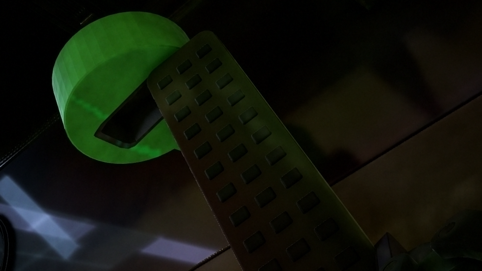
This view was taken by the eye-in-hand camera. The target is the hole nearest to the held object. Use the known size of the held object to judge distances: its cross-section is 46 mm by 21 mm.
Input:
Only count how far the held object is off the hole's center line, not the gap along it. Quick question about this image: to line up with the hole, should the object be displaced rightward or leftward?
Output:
It should be displaced leftward.
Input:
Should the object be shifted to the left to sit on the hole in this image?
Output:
Yes
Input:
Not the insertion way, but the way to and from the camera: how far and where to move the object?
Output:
22.4 mm farther from the camera
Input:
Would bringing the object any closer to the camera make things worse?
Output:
Yes
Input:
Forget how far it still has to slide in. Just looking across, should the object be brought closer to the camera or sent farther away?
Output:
farther away
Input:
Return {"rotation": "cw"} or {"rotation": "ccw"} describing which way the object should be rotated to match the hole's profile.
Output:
{"rotation": "ccw"}
